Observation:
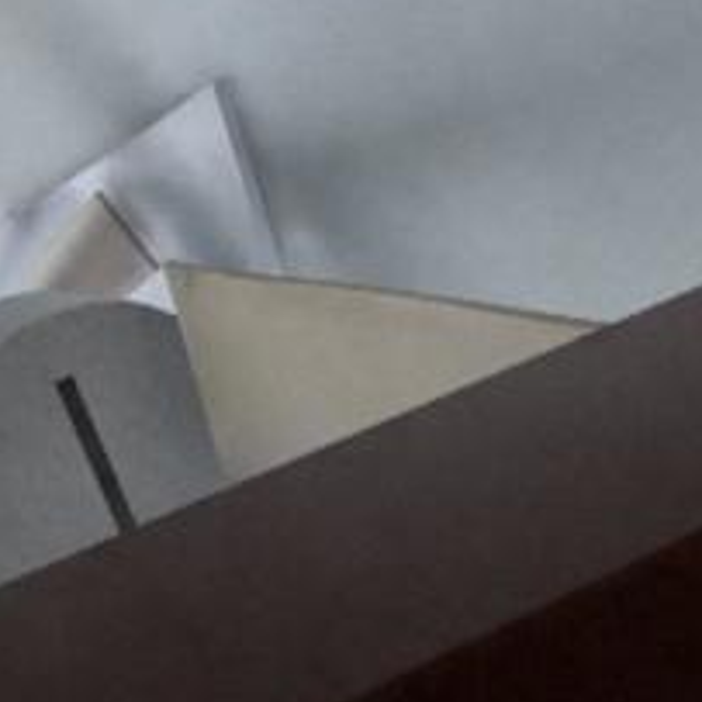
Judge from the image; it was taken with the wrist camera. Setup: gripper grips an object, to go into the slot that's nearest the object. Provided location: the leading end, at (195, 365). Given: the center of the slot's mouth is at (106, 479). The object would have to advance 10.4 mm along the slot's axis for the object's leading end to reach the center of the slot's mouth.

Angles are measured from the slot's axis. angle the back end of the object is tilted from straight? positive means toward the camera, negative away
+16°
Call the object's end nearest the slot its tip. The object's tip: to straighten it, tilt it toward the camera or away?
Toward, by 16°.
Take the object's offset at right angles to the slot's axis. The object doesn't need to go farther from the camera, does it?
No, it doesn't.
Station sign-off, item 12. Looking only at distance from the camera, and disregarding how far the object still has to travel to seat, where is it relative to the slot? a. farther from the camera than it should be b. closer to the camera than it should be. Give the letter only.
a
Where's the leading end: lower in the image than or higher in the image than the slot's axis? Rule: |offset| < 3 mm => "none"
higher
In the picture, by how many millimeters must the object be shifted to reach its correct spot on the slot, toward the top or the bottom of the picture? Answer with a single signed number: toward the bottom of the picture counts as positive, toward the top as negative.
+16.5 mm
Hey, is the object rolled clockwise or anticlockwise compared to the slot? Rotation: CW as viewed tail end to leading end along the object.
clockwise
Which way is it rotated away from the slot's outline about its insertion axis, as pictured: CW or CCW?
CW
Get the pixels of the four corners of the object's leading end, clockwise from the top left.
(160, 262), (169, 259), (231, 468), (222, 471)
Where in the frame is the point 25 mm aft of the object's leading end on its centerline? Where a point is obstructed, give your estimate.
(245, 382)
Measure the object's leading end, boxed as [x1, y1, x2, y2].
[160, 259, 231, 471]
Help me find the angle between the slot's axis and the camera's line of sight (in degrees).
27
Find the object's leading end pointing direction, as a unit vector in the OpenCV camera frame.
[-0.26, 0.07, 0.96]
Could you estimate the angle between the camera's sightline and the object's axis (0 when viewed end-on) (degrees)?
13
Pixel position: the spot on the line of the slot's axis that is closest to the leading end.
(143, 492)
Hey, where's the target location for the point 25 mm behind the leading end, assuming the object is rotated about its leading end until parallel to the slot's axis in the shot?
(301, 385)
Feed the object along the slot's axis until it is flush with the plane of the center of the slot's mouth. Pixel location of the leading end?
(157, 358)
